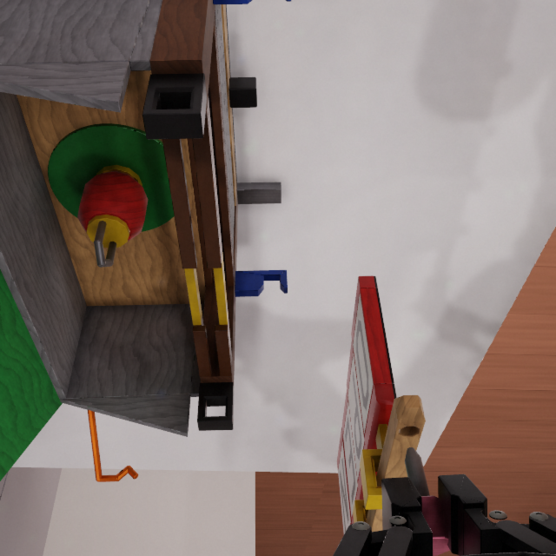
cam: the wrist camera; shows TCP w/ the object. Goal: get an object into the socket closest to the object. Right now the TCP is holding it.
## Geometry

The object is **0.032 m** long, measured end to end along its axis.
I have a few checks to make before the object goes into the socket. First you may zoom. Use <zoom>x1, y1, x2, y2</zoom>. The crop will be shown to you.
<zoom>330, 406, 480, 556</zoom>
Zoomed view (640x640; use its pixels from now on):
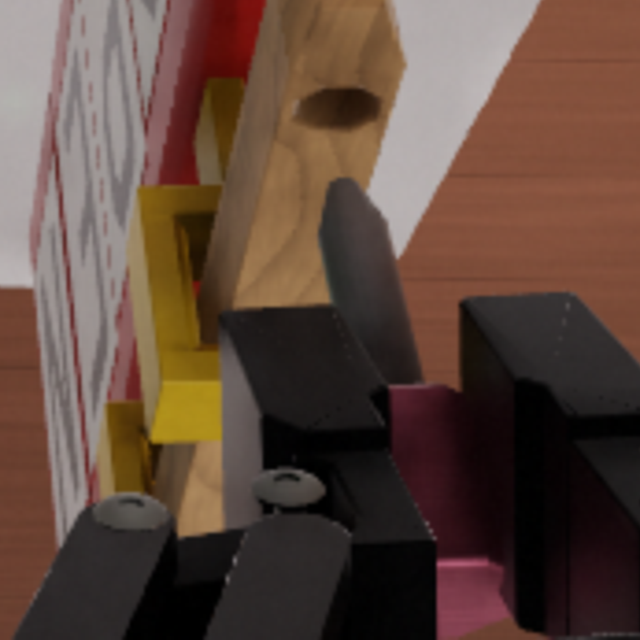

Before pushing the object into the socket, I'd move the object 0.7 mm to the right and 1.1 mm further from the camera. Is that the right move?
Not yet. Tilt the object's back end 2° to the left, pivoting on its leading end. Then make that move, and guide it straight in.

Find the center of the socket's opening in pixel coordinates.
(336, 109)

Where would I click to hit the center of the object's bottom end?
(341, 182)

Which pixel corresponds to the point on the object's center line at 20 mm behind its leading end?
(397, 435)

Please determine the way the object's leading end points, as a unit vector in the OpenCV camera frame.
[-0.06, -0.71, 0.70]

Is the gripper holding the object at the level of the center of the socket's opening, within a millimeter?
No

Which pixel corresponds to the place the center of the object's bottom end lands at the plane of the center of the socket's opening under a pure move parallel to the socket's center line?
(327, 103)
